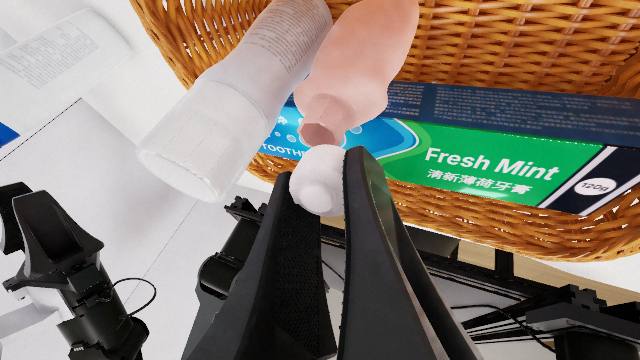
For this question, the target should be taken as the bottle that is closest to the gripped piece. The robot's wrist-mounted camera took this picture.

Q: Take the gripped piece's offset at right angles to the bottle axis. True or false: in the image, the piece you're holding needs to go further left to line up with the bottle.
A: True
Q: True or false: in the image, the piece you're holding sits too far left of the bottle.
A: False
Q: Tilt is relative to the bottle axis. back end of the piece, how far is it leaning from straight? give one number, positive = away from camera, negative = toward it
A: -20°
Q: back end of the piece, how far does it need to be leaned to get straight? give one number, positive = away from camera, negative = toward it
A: +20°
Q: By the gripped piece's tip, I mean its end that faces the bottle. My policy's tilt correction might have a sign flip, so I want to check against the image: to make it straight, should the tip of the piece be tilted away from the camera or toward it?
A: The tip should be tilted toward the camera.
